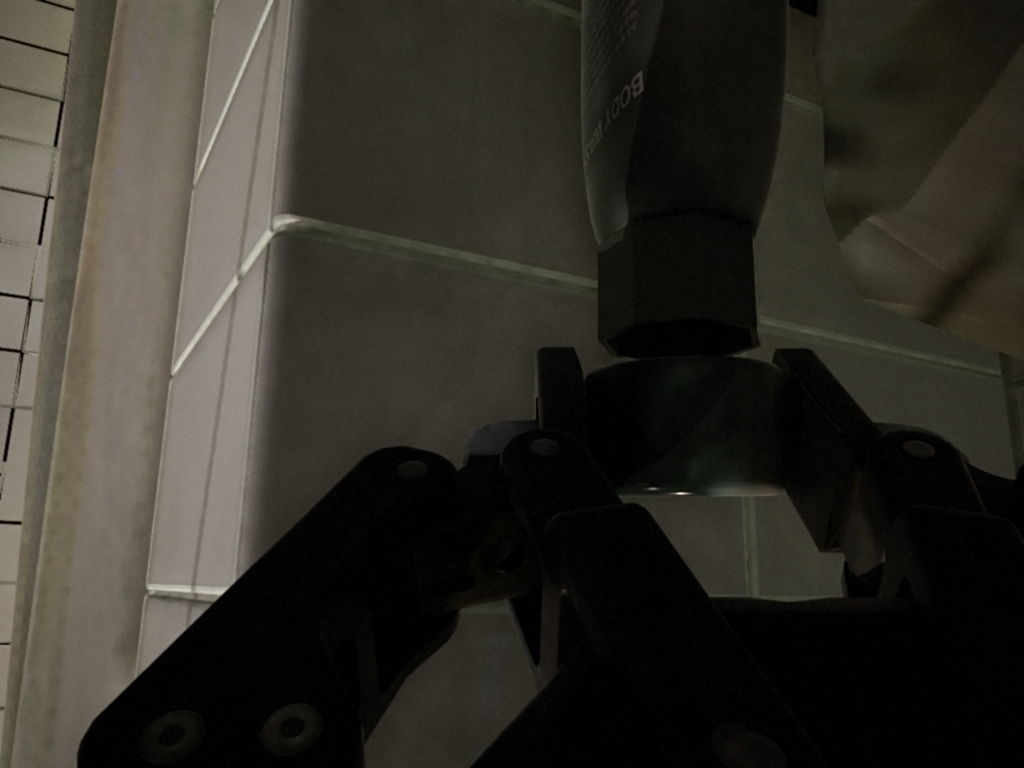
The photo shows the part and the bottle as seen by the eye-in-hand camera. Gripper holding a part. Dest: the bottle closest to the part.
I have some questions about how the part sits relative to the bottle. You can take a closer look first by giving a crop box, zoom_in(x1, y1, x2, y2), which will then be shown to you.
zoom_in(530, 240, 850, 560)
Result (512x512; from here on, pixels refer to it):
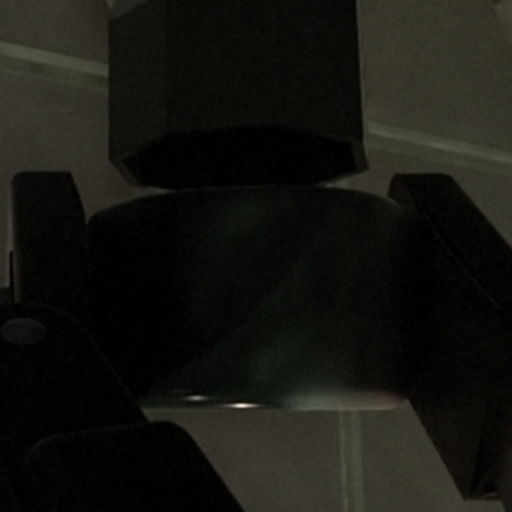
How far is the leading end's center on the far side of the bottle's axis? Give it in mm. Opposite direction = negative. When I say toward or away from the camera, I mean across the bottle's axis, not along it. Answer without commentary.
-6
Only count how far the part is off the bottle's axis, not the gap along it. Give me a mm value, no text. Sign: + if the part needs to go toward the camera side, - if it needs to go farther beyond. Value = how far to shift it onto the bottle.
-6
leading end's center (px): [242, 205]
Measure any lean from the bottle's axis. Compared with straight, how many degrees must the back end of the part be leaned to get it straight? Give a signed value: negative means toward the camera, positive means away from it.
-7.3°
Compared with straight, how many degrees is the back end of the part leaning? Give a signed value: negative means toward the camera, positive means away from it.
+7.3°
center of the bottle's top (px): [241, 165]
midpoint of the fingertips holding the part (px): [223, 237]
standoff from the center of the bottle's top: 6 mm
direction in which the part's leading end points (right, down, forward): [0.00, -0.99, 0.11]
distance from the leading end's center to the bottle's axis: 6 mm
